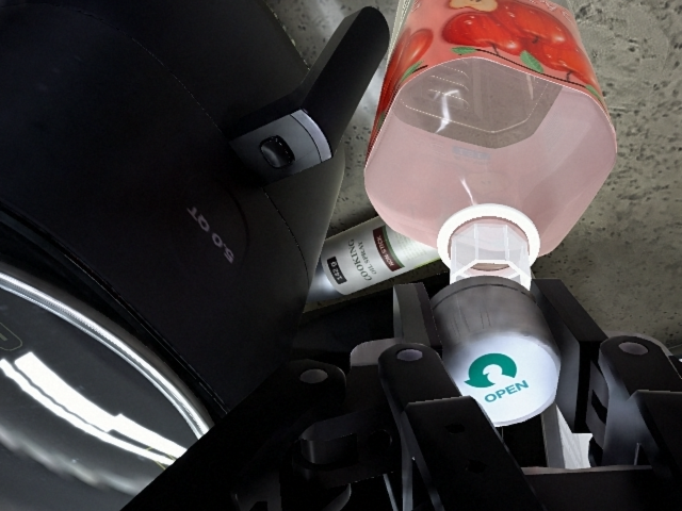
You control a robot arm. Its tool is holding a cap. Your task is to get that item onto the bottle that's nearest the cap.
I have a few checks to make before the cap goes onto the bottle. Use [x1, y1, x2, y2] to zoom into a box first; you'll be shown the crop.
[260, 130, 630, 500]
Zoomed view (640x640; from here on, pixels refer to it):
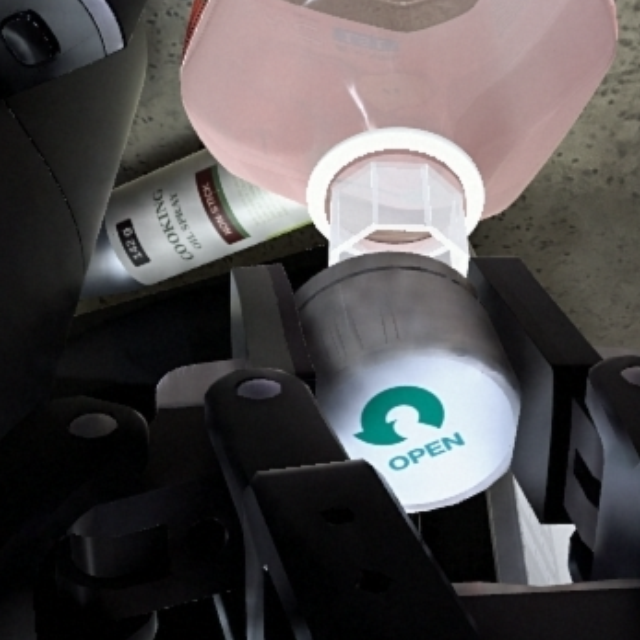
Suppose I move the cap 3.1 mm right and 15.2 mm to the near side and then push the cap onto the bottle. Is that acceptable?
No. That move goes the wrong way. Swing the cap's back end 9° left and 9° to the far side, pivoting on its leading end. Move the cap 3.1 mm right and 15.2 mm to the far side. Then guide it straight on.
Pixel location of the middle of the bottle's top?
[397, 275]
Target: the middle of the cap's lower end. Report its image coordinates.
[380, 339]
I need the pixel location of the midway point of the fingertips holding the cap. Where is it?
[371, 323]
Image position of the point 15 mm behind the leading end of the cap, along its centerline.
[400, 406]
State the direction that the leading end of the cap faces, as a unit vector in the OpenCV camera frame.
[0.01, -0.51, 0.86]
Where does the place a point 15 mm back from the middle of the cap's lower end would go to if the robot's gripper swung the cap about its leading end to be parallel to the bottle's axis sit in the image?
[384, 419]
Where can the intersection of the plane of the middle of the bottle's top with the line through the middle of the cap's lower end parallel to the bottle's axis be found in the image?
[375, 210]
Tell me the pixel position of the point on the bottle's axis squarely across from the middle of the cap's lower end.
[404, 406]
